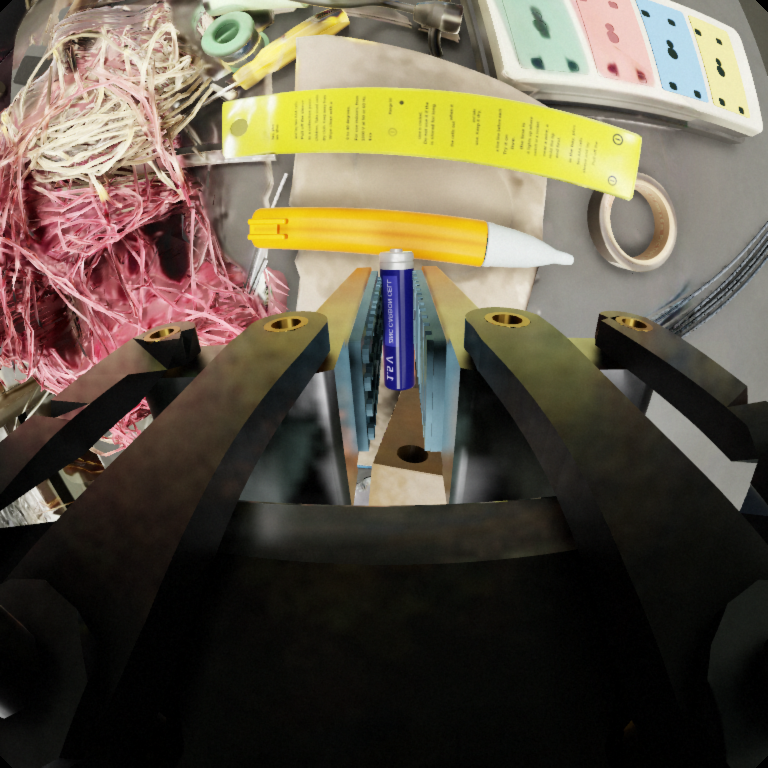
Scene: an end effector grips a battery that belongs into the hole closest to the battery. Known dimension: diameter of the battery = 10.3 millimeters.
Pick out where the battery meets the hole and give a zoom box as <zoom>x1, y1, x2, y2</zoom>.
<zoom>260, 250, 540, 530</zoom>
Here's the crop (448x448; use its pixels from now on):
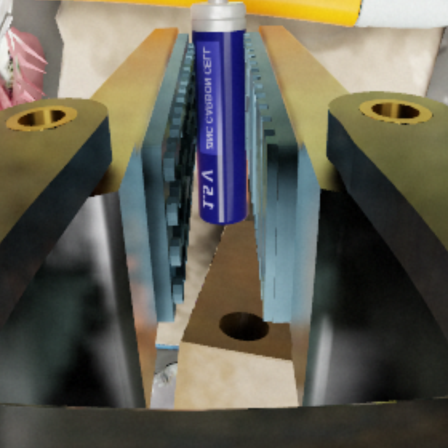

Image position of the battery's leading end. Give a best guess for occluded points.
(223, 215)

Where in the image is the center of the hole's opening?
(244, 326)

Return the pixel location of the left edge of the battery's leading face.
(199, 215)

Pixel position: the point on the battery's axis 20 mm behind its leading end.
(221, 122)

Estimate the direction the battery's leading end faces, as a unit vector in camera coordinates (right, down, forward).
[0.04, 0.92, 0.40]

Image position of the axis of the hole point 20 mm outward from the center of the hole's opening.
(254, 254)

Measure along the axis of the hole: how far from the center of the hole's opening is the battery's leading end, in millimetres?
32.2 mm

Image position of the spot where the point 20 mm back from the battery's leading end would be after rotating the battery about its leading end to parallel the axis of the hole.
(233, 123)

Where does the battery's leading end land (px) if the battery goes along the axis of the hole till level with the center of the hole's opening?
(208, 341)

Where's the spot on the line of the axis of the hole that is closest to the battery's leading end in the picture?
(261, 205)

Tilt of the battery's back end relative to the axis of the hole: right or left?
left

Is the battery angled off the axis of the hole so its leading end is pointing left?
no

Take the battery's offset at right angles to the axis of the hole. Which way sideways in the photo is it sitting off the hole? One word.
left

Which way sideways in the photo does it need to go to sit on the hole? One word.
right

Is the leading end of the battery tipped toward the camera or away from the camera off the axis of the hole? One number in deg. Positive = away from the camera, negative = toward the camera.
1

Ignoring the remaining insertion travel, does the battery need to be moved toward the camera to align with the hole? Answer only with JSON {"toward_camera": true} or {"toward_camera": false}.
{"toward_camera": false}

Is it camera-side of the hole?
Yes.

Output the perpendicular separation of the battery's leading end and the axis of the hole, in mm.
11.6
